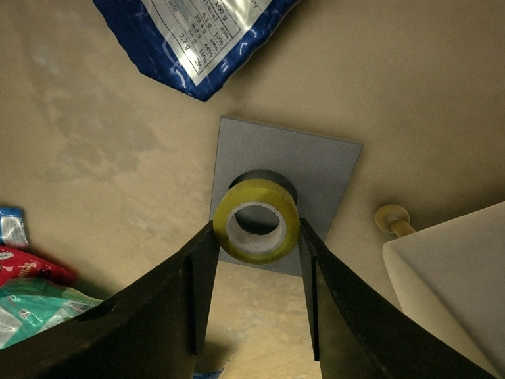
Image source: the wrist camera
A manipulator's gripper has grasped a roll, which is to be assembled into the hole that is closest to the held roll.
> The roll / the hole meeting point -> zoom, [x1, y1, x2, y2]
[160, 110, 320, 270]
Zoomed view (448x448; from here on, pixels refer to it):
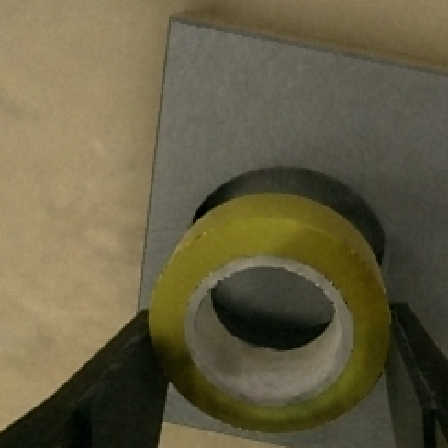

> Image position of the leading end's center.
(273,295)

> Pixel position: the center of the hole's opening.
(284,264)

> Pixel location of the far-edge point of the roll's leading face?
(263,386)

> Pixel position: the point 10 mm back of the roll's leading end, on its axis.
(270,317)

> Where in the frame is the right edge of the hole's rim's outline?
(387,276)

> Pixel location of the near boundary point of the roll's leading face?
(285,193)

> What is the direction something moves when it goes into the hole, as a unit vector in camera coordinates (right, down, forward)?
[0.09, -0.40, 0.91]

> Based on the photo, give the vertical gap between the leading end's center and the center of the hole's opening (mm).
19.4

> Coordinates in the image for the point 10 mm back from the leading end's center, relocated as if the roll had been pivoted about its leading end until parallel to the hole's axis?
(270,320)

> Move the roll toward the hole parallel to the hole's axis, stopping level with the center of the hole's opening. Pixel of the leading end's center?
(278,256)

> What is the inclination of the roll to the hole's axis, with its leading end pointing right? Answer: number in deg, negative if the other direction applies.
1

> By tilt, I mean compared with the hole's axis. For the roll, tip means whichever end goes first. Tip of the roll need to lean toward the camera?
Yes

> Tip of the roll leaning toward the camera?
No

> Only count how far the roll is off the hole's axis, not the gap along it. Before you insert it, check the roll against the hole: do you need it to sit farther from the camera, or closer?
Farther
